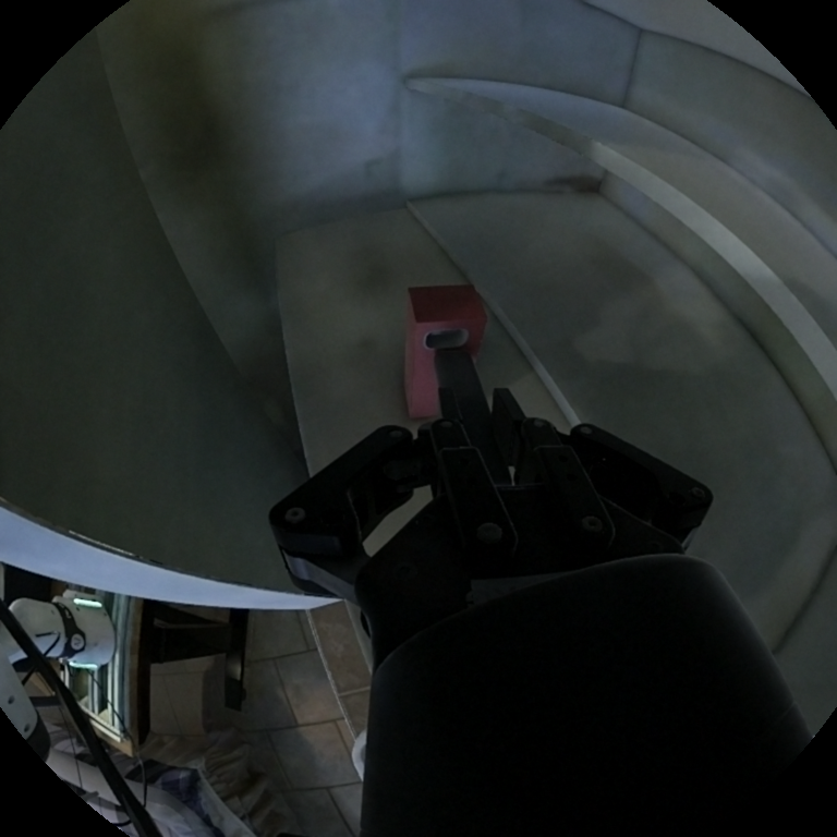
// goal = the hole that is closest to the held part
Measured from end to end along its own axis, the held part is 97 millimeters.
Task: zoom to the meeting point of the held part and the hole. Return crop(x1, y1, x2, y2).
crop(360, 300, 560, 500)
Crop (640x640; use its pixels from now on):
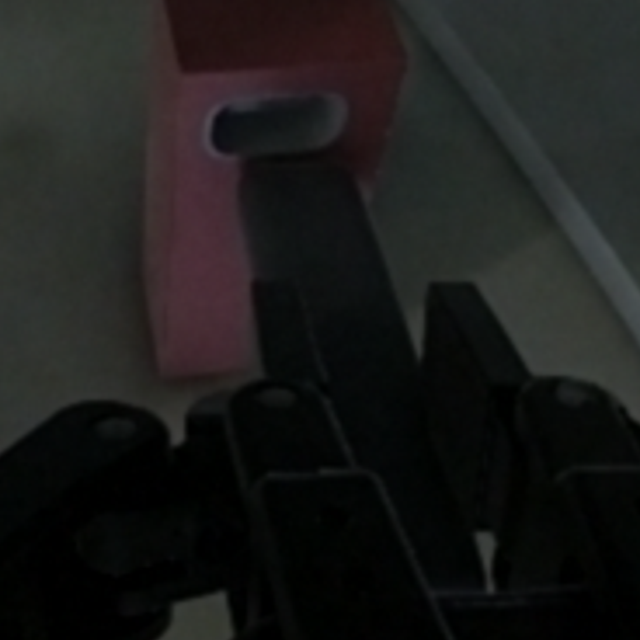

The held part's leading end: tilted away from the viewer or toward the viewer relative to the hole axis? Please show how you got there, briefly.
Leading end at x=292, y=181
50 mm back along its center line: x=346, y=376
If it were straight, that would be at x=354, y=405
The difference has a component of 25.7 px toward the viewer
At about 2.72 px/mm, that's 25.7 / 2.72 = 9.4 mm
Its tail end leans asin(9.4 / 50) = 11° that way, so its leading end points away from the viewer
Final answer: away

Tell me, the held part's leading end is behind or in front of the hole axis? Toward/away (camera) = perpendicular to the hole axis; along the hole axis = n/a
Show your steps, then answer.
Leading end at x=292, y=181, hole at x=276, y=125
Gap along the axis ≈ 2.6 mm
Pushed straight in, it lands at x=289, y=171
Its miss has a component of 47.4 px away from the viewer
Scale that way ≈ 3.36 px/mm
Offset = 47.4 / 3.36 = 14.1 mm
Final answer: behind
